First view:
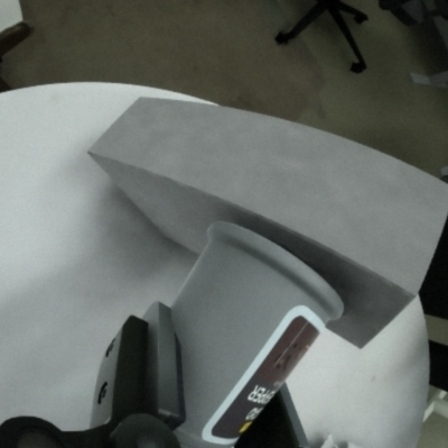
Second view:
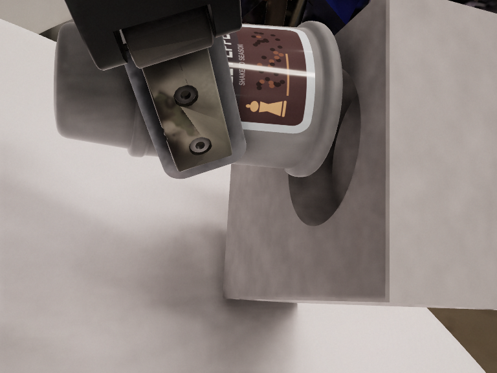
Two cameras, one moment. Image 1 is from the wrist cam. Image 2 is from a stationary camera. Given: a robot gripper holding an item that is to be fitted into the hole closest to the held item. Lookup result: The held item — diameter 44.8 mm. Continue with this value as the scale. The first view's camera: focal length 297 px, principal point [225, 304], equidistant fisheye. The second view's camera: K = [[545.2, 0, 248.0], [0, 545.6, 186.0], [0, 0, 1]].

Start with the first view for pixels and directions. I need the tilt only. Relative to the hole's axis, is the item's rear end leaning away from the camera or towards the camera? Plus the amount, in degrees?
6° away
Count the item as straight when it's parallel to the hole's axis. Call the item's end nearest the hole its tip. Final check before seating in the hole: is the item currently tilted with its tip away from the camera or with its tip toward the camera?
It is tilted with its tip 6° toward the camera.
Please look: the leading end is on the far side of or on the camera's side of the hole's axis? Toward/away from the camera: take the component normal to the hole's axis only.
camera's side
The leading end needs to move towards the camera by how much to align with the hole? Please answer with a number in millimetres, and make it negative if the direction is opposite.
-13.1
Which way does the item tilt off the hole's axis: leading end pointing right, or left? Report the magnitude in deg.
1° right
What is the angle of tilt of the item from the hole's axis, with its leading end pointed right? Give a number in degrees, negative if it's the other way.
1
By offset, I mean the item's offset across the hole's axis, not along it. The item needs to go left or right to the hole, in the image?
Right
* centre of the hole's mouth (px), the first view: [290, 277]
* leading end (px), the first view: [278, 266]
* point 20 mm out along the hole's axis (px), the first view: [258, 327]
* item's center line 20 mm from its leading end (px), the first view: [239, 324]
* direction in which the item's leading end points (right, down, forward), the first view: [0.57, -0.82, -0.02]
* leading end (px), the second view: [309, 100]
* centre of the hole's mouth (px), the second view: [319, 147]
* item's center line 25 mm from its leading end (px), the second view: [227, 94]
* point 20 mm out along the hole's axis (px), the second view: [254, 136]
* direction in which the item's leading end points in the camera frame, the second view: [0.96, 0.03, 0.29]
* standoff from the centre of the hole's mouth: 3.2 mm
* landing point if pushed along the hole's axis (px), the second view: [319, 102]
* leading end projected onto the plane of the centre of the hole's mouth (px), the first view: [284, 257]
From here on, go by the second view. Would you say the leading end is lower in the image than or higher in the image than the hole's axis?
higher
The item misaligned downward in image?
No
